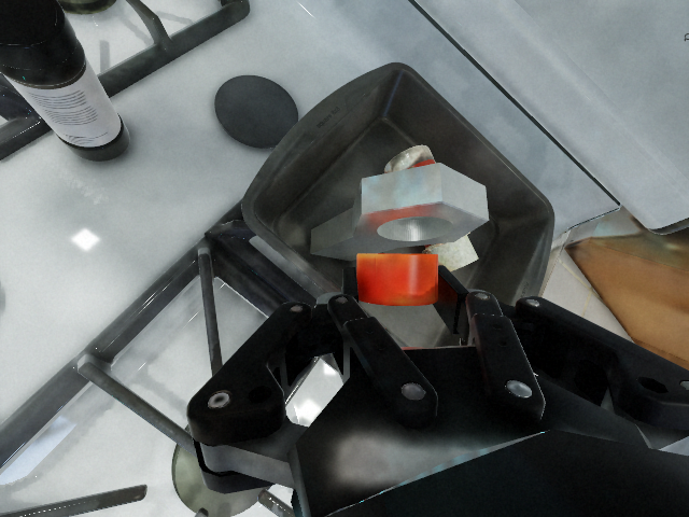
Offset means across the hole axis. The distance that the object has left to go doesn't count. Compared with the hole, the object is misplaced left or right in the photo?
Left
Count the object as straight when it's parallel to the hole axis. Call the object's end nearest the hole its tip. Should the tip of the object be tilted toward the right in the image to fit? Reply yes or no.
no
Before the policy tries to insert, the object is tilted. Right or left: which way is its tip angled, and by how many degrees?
Right, 3 degrees
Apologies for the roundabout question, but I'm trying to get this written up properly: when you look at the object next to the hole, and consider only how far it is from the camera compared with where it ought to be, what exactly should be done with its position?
Move it farther from the camera
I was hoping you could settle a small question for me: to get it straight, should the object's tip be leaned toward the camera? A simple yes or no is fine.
No
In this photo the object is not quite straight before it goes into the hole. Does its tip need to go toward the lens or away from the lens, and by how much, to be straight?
Away from the lens, 14°
